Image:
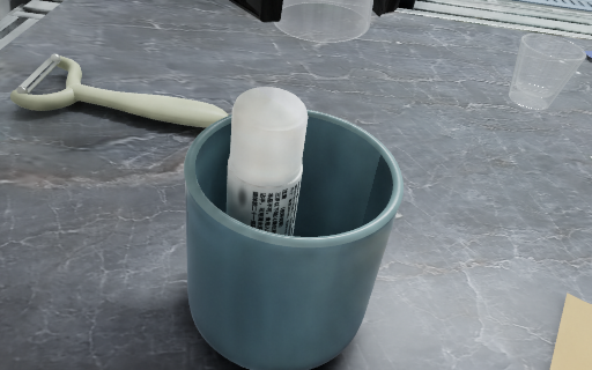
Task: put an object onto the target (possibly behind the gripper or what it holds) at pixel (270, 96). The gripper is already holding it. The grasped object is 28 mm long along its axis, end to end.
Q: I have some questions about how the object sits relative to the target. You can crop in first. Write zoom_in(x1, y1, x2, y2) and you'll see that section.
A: zoom_in(210, 0, 430, 220)
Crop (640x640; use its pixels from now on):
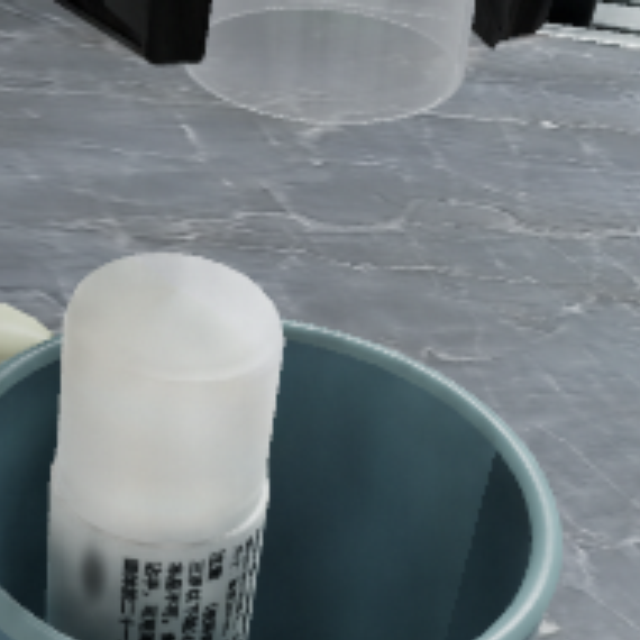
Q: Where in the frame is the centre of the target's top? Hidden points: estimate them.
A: (175, 281)
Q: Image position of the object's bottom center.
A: (322, 61)
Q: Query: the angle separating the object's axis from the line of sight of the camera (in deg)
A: 67
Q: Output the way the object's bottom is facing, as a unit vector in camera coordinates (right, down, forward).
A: [-0.05, 0.75, 0.66]
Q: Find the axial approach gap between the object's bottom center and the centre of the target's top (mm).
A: 27
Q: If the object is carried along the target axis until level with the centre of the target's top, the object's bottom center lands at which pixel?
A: (284, 318)
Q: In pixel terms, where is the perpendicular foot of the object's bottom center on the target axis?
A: (198, 26)
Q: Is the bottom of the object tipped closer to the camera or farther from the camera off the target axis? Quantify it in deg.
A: 2° farther
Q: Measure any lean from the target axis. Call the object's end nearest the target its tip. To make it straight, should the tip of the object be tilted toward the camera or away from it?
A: The tip should be tilted 2° toward the camera.
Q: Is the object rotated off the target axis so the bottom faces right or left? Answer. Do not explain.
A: right
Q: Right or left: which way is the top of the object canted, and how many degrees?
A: Left, 3 degrees
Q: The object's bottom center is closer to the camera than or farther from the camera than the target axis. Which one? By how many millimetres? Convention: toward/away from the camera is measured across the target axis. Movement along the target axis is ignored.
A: 5 mm closer
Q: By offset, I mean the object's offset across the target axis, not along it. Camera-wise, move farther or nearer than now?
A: Farther
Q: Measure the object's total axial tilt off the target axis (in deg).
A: 4
